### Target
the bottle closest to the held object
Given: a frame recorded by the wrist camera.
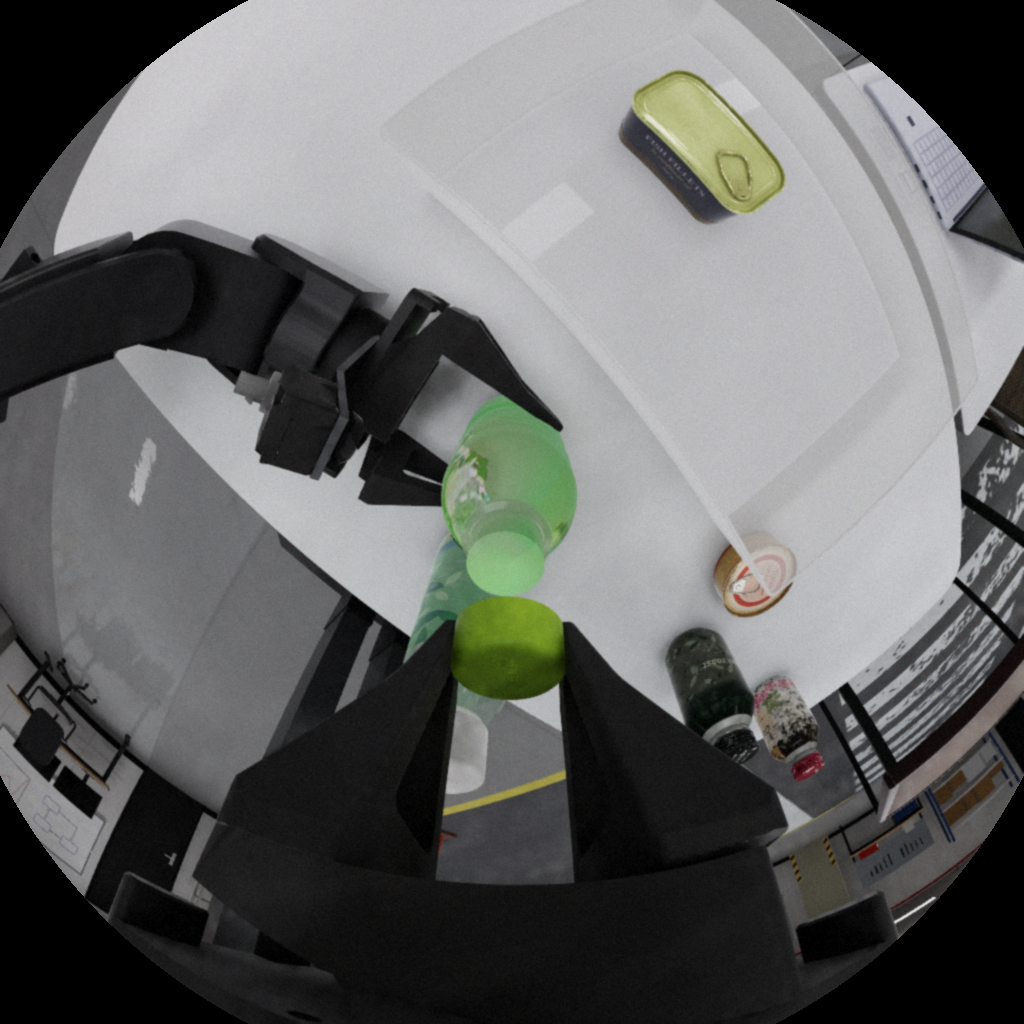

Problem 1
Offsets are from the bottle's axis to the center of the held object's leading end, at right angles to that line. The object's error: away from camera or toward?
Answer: Away from the camera.
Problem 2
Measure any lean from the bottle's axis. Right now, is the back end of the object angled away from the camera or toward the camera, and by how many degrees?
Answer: Away from the camera, 7.9 degrees
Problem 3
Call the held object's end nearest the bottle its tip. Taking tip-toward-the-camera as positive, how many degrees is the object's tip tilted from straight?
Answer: 7.9 degrees
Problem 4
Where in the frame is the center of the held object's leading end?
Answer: (509, 633)
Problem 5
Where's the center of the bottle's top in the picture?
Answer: (505, 565)
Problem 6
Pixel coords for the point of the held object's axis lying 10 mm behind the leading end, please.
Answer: (508, 663)
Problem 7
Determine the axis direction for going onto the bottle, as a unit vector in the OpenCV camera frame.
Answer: [0.01, -0.45, 0.90]
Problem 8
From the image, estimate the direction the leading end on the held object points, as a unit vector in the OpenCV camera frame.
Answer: [0.03, -0.56, 0.83]
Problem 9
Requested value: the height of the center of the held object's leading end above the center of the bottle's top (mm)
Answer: 27 mm
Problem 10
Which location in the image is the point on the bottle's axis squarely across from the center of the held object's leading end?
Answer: (502, 621)
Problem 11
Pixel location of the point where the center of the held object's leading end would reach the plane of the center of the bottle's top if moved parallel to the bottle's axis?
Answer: (510, 576)
